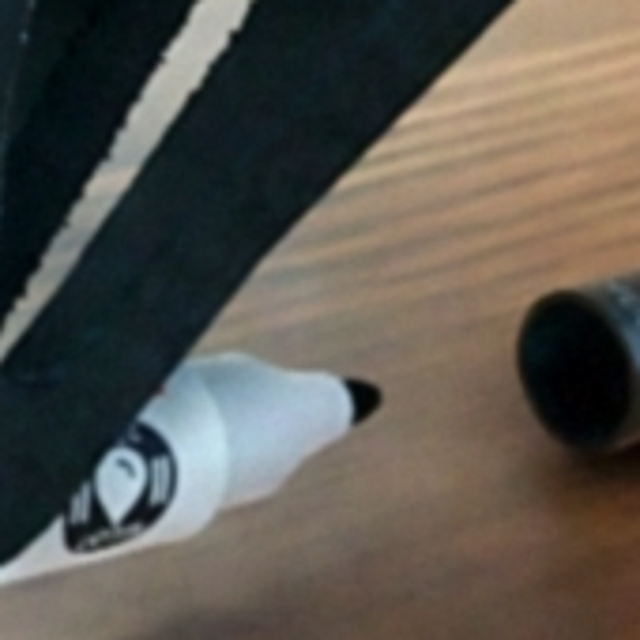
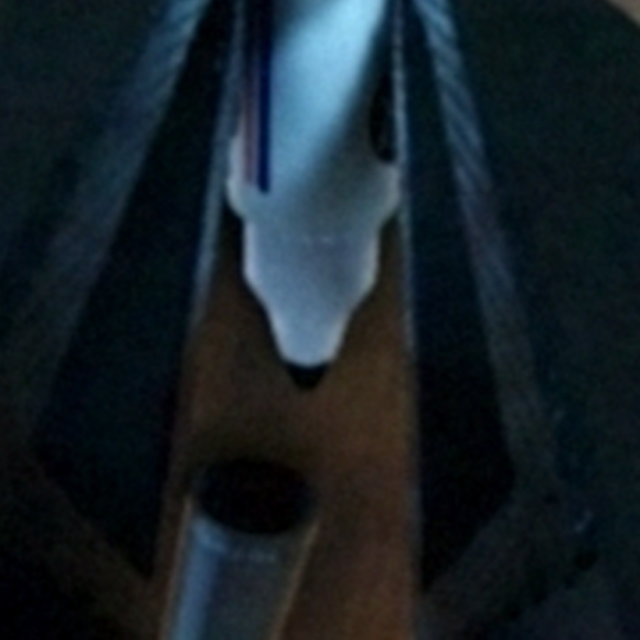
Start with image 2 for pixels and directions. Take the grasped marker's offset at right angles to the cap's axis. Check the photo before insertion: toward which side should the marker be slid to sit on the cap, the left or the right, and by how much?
The left, 2 mm

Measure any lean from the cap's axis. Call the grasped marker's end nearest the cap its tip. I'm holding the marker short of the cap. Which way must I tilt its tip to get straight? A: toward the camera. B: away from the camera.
A

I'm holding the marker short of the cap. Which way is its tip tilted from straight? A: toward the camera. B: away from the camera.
B

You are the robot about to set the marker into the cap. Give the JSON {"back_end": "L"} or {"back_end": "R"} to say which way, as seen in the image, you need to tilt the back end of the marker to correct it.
{"back_end": "R"}

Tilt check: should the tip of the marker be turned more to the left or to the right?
left

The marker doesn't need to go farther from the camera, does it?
Yes, it does.
